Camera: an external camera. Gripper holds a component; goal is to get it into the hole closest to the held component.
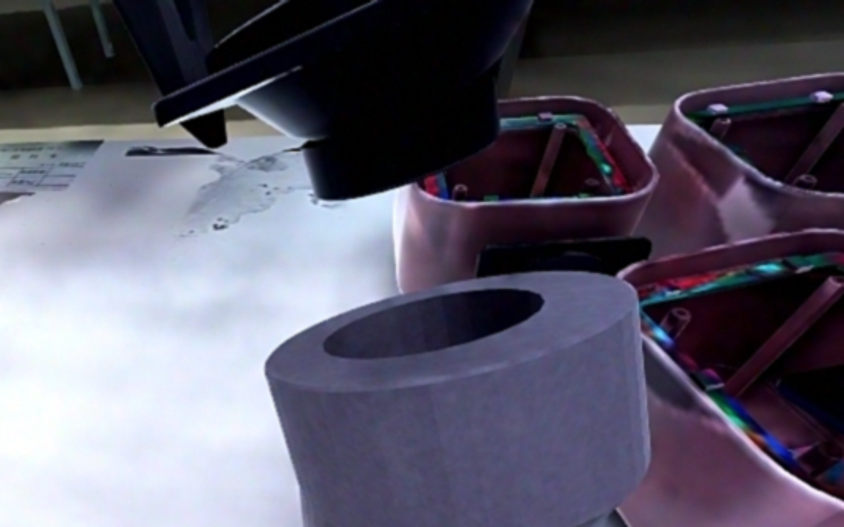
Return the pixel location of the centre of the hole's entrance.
[424, 320]

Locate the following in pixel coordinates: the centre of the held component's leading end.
[401, 167]

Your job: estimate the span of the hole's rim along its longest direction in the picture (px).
227 px

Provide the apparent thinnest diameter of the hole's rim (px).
53 px

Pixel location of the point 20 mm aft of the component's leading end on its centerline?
[371, 20]

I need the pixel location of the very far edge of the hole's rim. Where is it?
[420, 299]

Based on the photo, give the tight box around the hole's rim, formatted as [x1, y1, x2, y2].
[322, 288, 544, 359]

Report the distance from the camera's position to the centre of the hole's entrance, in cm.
11.2 cm

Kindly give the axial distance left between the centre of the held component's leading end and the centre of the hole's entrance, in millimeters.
30.1 mm

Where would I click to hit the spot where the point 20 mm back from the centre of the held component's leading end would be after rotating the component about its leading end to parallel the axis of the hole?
[373, 25]

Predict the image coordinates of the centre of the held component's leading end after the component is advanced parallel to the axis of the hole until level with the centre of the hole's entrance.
[437, 348]

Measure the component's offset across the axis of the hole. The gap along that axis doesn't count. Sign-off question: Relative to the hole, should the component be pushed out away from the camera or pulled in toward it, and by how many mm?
Out away from the camera, 20.9 mm

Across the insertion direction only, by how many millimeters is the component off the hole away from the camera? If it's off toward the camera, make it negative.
-20.9 mm

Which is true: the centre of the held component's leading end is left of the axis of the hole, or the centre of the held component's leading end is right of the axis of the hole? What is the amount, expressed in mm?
right, 1.4 mm

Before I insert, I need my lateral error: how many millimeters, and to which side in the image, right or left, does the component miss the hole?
1.4 mm, right

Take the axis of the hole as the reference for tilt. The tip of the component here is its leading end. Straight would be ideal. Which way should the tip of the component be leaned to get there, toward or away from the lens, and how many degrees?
Toward the lens, 12°

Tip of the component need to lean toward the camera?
Yes

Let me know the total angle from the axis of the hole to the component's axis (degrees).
12°
